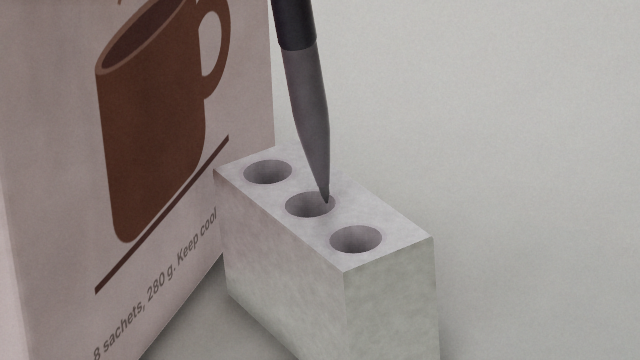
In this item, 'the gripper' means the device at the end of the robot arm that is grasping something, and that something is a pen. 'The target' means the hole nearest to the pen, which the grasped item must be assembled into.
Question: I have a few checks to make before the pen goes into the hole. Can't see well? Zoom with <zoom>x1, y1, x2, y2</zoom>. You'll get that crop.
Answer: <zoom>250, 100, 430, 280</zoom>
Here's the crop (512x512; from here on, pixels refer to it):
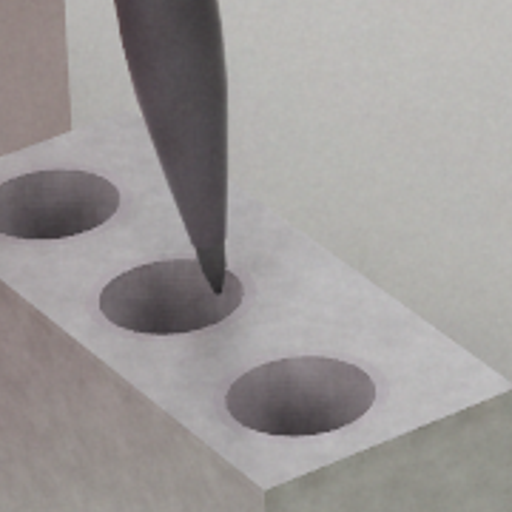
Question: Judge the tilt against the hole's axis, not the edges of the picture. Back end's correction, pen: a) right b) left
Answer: a
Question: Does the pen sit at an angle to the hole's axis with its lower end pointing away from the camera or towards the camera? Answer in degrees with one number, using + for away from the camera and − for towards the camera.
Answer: -2
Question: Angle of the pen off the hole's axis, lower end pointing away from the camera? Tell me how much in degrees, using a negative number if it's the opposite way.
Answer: -2
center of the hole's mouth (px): (171, 296)
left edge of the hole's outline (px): (98, 303)
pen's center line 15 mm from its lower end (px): (190, 130)
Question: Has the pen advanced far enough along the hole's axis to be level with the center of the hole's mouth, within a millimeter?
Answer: yes
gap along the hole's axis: 0.0 mm
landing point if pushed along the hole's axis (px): (218, 292)
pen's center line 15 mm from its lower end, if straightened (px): (203, 132)
